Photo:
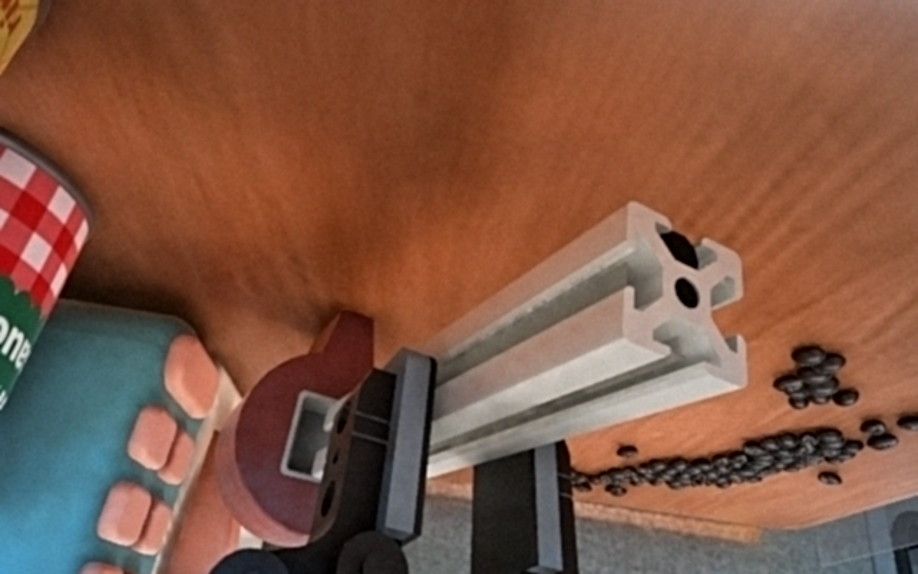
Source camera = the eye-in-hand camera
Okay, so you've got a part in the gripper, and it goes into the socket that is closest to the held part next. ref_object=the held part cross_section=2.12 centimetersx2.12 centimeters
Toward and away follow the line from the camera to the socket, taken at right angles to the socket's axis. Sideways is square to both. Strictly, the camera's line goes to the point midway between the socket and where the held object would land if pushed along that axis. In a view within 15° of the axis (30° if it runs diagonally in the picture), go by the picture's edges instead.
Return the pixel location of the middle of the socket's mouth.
(330, 440)
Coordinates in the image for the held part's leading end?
(353, 449)
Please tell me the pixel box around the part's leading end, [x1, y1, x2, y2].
[310, 405, 393, 493]
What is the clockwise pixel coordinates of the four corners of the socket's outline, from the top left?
(304, 395), (372, 414), (358, 486), (285, 469)
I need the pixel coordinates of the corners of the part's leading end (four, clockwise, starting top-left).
(329, 405), (393, 424), (378, 493), (310, 476)
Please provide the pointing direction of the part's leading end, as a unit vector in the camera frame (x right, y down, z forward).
[-0.47, 0.36, 0.81]
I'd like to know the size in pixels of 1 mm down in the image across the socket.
3.3
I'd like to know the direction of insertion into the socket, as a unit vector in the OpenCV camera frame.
[-0.48, 0.38, 0.79]
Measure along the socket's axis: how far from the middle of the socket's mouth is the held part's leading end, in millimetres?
4.5 mm
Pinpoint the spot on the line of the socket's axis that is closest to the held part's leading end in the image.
(335, 437)
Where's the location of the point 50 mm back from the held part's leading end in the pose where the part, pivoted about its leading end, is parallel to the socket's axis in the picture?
(427, 410)
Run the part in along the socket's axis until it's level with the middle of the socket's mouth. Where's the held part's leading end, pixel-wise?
(348, 451)
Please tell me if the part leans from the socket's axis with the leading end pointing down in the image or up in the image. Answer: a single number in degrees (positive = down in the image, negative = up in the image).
-1
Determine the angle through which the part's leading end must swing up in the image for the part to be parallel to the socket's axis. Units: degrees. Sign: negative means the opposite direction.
-1
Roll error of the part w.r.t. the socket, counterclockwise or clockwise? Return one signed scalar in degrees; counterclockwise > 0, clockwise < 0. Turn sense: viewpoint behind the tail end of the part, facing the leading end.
-1
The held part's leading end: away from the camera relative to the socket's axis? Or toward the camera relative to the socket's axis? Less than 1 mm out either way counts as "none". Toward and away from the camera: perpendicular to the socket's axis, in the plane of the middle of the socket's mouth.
away
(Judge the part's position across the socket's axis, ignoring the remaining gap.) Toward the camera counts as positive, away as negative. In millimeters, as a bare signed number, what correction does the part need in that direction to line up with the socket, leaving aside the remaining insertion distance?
3.3
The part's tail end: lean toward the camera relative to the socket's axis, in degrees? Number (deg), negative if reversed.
+1
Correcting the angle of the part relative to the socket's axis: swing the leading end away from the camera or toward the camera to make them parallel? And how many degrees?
toward, 1°
